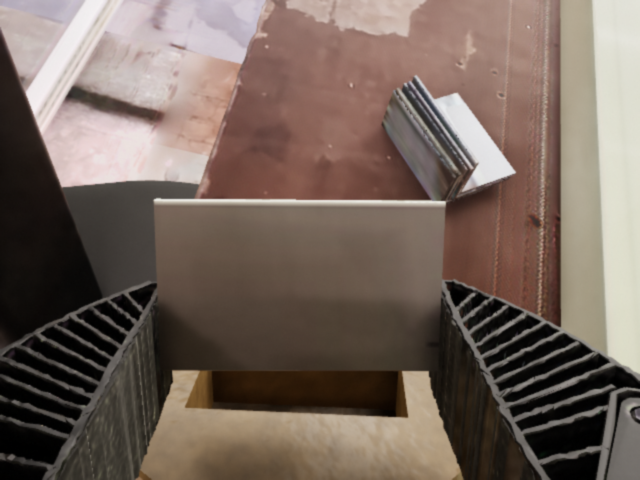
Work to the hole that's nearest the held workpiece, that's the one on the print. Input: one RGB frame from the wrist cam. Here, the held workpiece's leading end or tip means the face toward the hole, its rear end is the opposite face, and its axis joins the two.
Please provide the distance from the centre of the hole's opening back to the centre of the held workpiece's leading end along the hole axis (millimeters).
27.9
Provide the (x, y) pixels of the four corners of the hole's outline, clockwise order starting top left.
[210, 346], [399, 353], [408, 417], [184, 407]
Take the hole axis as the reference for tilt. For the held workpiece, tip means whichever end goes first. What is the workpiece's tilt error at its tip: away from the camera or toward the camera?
The tip is off by 11° toward the camera.
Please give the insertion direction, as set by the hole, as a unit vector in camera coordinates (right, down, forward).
[-0.02, 0.93, 0.37]
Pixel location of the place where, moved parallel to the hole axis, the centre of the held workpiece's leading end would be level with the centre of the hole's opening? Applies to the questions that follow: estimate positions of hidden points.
[300, 443]
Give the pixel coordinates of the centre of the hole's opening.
[300, 378]
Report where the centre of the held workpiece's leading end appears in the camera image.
[300, 346]
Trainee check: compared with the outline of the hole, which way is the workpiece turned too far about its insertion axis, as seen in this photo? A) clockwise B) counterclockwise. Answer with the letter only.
B
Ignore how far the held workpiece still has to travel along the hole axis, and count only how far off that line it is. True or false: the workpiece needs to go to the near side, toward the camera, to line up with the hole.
False
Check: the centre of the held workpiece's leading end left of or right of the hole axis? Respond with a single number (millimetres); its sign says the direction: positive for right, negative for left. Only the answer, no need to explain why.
0.1
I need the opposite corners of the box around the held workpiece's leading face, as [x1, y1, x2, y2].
[160, 326, 437, 371]
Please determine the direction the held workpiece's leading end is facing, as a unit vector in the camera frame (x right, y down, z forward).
[-0.01, 0.98, 0.18]
